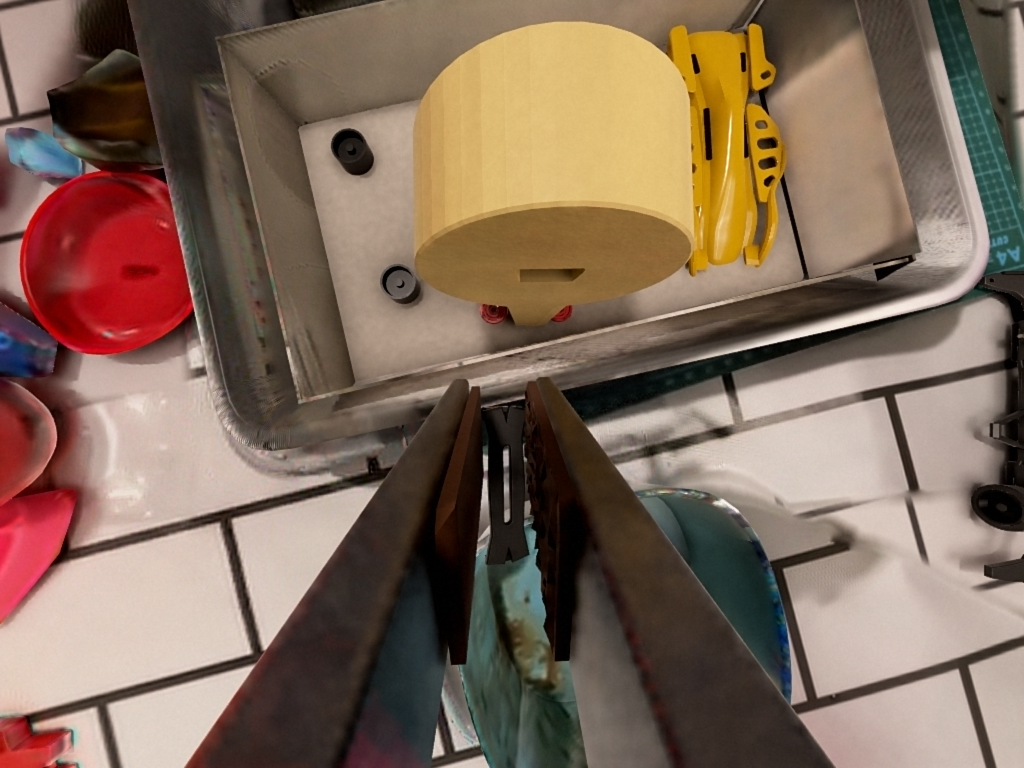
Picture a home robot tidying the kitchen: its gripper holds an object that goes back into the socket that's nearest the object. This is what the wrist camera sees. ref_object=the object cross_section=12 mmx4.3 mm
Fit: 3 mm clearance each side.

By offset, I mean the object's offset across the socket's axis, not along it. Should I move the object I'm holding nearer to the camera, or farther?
I should move it farther.

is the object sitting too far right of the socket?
no

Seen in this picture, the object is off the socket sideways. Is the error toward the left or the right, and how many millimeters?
Toward the left, 13 mm

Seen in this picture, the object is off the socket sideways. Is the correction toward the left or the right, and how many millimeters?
Toward the right, 13 mm
